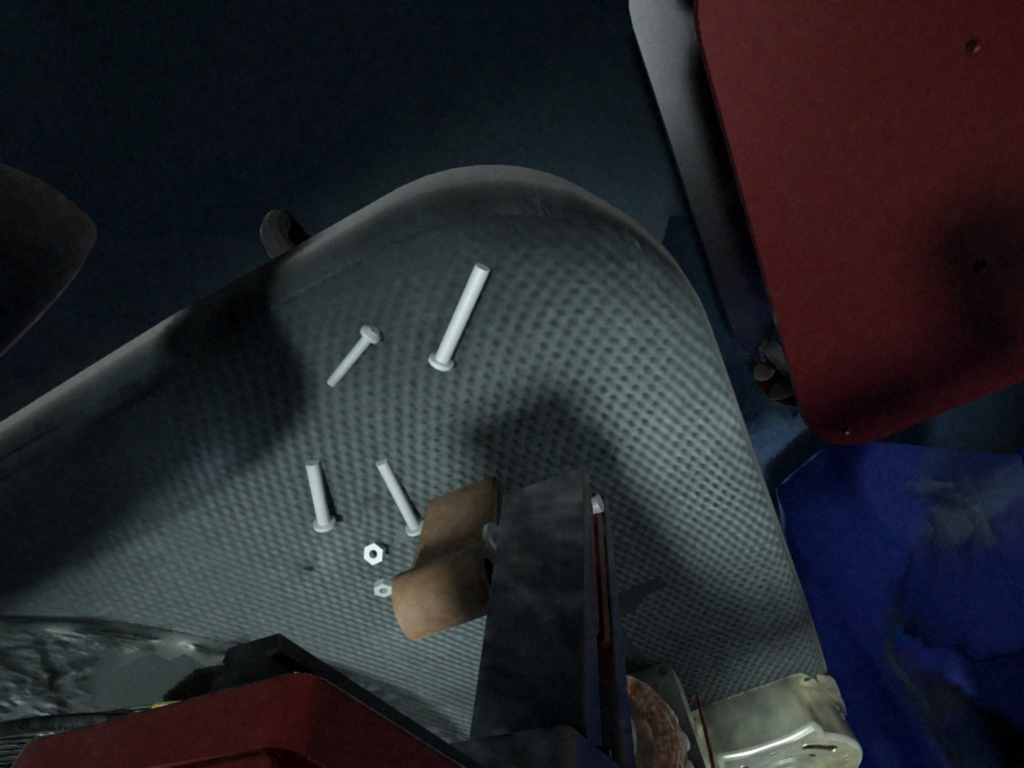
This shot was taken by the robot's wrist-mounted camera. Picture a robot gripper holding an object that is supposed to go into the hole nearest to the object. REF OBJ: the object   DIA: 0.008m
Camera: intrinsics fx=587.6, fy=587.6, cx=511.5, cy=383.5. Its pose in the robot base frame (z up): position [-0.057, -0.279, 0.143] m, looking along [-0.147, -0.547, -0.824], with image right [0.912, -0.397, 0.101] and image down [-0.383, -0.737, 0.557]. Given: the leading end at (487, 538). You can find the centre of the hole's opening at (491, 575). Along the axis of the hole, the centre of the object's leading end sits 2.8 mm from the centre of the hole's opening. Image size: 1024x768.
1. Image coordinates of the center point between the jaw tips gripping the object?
(555, 501)

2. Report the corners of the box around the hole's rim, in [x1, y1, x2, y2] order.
[484, 557, 499, 593]

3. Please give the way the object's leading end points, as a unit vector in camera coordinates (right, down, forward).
[-0.86, 0.36, 0.37]

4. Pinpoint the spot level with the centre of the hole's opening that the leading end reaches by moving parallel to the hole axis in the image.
(478, 542)

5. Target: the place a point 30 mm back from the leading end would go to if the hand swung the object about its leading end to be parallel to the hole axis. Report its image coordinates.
(586, 501)

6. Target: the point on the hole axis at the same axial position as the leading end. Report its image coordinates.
(500, 572)

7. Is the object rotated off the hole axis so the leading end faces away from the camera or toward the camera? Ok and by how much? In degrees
away, 13°

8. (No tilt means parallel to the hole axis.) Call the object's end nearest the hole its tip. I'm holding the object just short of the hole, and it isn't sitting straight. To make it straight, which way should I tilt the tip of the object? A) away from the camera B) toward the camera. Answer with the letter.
B

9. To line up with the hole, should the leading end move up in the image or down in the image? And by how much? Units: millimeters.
down, 9.8 mm

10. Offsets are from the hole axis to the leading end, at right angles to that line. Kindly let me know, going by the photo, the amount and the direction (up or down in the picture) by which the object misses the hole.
Up, 9.8 mm

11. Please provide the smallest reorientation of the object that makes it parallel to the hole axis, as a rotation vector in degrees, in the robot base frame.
[0, 11, -7]

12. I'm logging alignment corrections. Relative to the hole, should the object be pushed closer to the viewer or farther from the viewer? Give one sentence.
It should be pushed farther from the viewer.

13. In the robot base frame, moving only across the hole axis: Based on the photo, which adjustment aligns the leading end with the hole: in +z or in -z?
+z

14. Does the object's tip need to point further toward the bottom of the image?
Yes

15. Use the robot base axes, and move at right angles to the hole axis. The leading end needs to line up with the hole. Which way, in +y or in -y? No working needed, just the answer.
-y

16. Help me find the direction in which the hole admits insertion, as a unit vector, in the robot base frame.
[-1.00, 0.00, 0.00]
